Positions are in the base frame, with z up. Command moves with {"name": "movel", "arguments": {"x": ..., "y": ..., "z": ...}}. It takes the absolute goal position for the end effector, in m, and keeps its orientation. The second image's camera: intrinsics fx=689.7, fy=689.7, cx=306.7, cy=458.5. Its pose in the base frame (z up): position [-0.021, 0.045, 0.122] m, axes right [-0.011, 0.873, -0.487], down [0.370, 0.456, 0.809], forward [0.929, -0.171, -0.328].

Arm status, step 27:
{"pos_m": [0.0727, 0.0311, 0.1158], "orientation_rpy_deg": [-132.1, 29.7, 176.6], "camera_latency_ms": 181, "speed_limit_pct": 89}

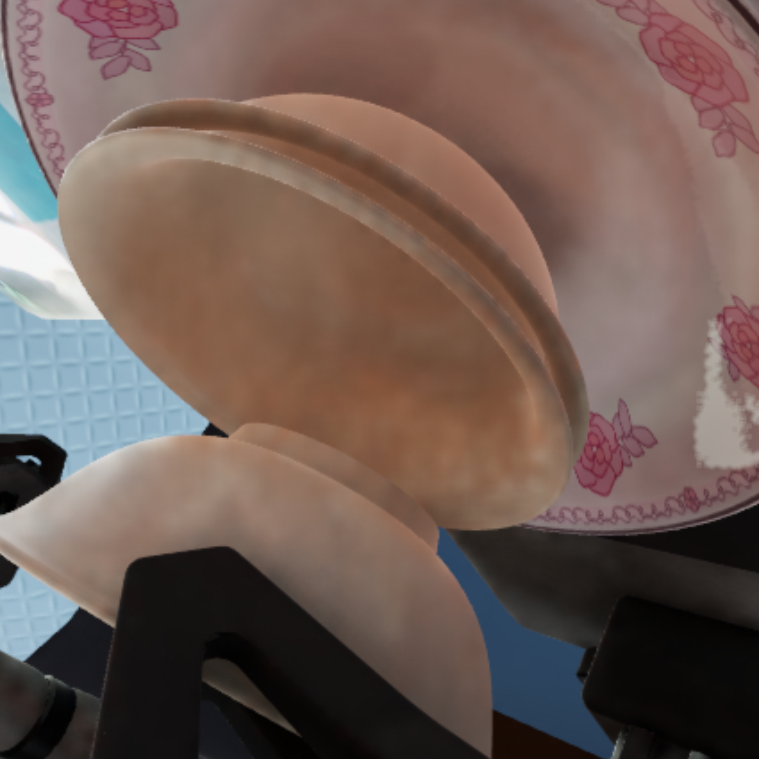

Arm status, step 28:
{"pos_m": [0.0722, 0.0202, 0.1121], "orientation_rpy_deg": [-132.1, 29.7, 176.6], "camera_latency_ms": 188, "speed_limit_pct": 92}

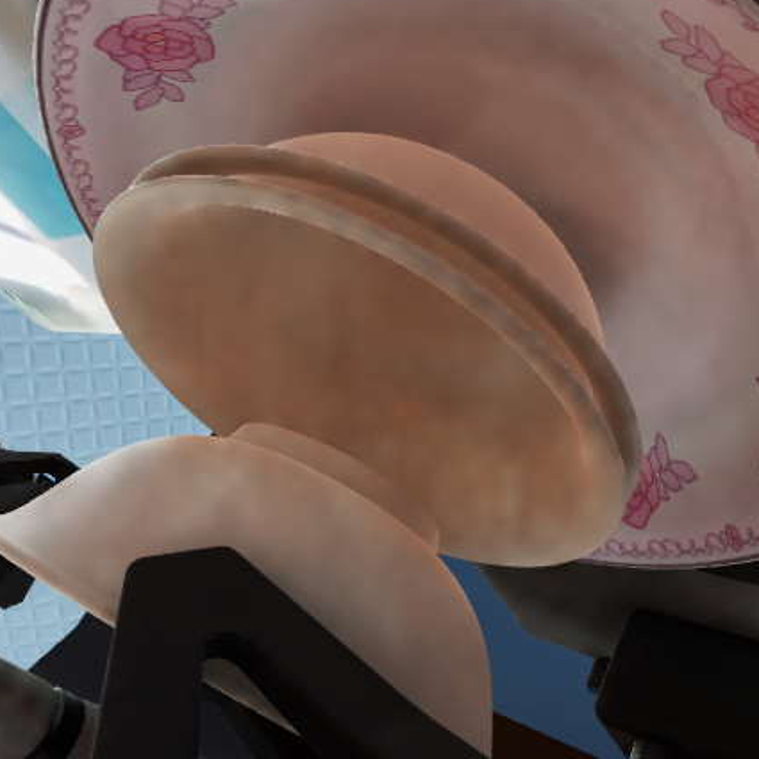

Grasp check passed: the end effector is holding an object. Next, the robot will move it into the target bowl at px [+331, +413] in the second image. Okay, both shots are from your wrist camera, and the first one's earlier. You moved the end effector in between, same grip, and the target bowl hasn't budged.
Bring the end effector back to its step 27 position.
{"name": "movel", "arguments": {"x": 0.0727, "y": 0.0311, "z": 0.1158}}
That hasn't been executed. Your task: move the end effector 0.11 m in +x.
{"name": "movel", "arguments": {"x": 0.1822, "y": 0.0202, "z": 0.1121}}
